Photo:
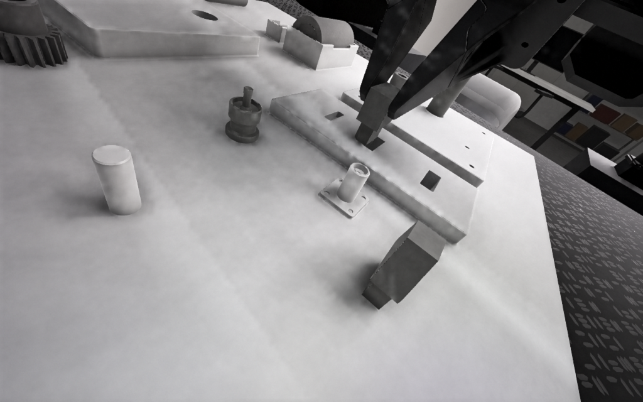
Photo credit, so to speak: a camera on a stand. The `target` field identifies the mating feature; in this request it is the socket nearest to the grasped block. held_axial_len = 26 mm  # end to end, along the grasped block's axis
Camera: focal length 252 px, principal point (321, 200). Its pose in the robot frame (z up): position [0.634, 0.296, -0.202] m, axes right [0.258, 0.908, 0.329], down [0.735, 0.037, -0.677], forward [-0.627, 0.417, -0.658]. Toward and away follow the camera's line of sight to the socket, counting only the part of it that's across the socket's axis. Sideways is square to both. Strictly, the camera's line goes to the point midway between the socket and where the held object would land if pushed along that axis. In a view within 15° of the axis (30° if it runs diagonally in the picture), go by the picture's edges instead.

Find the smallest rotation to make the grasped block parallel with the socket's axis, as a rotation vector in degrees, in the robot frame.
[-1, -1, 0]
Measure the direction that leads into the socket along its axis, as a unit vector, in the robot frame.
[0.00, 0.00, -1.00]
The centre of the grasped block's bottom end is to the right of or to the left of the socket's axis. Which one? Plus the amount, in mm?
Left, 4.0 mm
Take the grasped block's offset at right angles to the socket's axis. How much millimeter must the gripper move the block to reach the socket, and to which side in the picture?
4.0 mm to the right
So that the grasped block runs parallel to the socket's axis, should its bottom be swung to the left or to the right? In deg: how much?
0°
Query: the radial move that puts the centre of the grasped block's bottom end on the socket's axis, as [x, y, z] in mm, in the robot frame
[0.3, 4.8, 0.0]
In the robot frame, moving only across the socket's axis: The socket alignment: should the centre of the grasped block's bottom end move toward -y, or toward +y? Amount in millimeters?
+y, 4.8 mm
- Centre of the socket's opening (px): (371, 141)
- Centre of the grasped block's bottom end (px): (365, 137)
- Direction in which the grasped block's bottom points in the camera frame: [-0.32, 0.67, 0.67]
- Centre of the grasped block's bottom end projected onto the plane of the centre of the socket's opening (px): (364, 139)
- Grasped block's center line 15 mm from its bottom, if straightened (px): (378, 111)
